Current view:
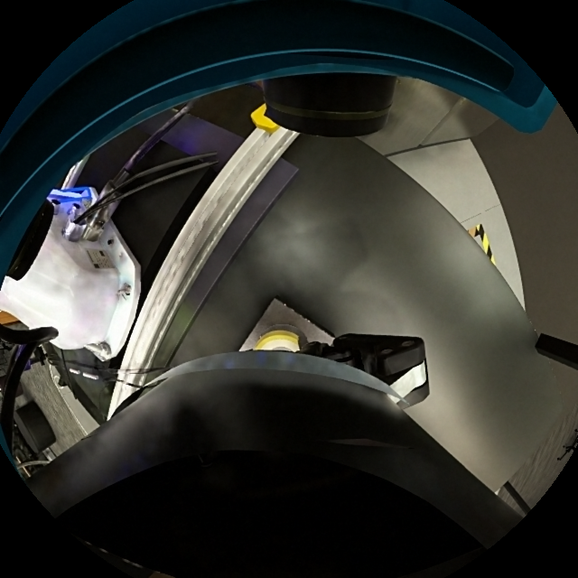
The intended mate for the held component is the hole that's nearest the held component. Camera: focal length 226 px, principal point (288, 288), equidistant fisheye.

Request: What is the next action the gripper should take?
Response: Tilt the held component's rear end 4 degrees to the left, pivoting on its leading end. Then guide it straight in.
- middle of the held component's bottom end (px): (281, 353)
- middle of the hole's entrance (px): (283, 346)
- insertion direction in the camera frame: [0.07, -0.08, 0.99]
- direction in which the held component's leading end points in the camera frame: [-0.01, -0.07, 1.00]
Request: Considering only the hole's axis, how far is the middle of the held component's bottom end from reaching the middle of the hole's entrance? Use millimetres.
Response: Hard to tell from this far: about 12 to 33 mm. A closer look would settle it.
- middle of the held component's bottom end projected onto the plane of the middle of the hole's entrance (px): (283, 347)
